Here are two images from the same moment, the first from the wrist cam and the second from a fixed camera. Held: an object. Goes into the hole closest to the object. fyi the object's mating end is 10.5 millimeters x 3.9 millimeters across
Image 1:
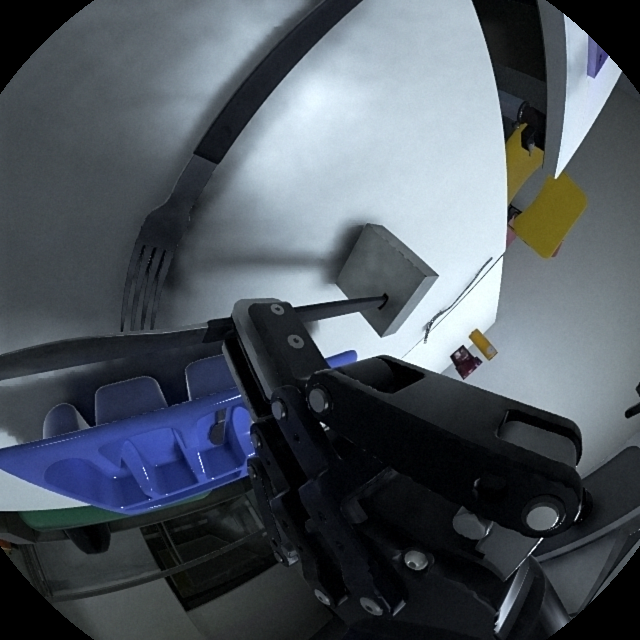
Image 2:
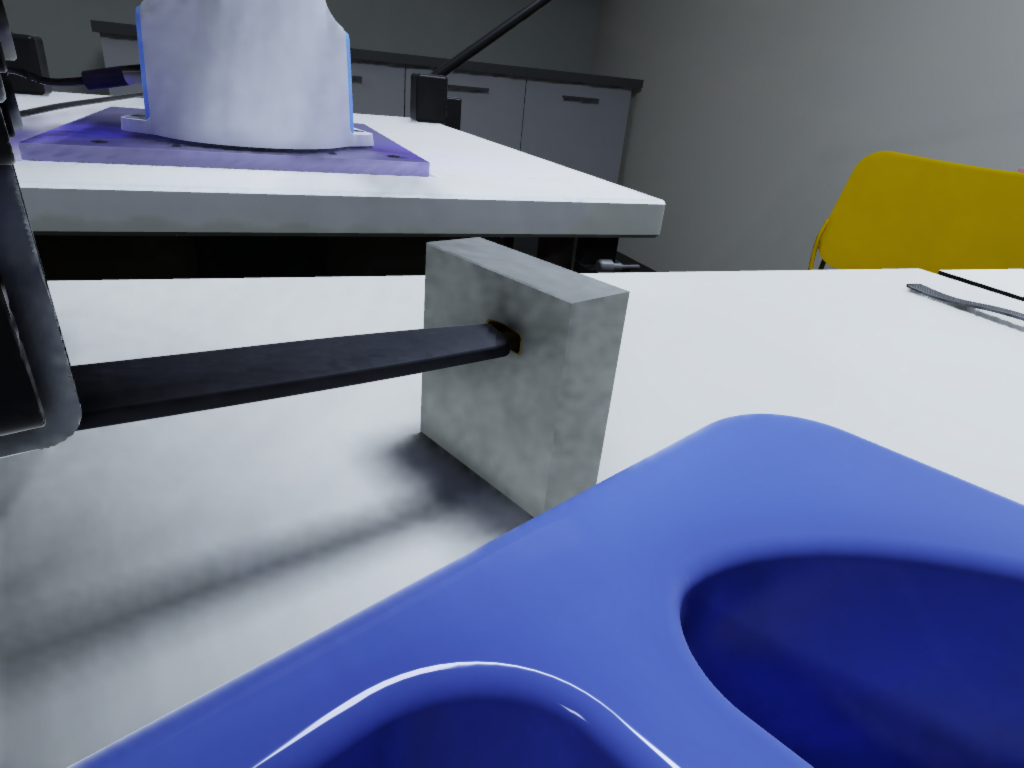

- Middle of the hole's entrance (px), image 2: (503, 335)
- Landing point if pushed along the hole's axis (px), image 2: (504, 337)
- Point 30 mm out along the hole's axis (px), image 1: (350, 307)
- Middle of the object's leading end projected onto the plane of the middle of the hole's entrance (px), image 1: (381, 301)
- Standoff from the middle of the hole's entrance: 0.9 mm
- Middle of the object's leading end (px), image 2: (501, 338)
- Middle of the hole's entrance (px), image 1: (382, 301)
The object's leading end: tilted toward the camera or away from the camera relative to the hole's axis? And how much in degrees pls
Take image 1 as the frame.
Away, 5°
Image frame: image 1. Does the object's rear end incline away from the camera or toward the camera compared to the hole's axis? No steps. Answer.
Toward
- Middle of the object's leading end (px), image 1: (381, 302)
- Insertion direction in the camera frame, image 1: [0.77, -0.16, 0.62]
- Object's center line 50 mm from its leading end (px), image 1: (326, 311)
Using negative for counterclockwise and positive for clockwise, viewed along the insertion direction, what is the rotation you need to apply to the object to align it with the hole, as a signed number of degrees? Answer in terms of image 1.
-14°
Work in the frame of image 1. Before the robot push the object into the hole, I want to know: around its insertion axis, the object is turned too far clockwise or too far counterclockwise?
Too far clockwise
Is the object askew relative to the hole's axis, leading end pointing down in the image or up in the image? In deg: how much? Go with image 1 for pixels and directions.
0°
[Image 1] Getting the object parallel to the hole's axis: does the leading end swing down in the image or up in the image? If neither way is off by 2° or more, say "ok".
ok
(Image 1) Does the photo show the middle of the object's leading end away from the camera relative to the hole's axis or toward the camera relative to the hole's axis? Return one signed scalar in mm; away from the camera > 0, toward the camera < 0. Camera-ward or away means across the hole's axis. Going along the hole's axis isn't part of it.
0.6
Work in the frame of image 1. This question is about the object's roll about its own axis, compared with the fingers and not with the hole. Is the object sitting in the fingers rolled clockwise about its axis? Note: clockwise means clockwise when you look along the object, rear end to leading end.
Yes
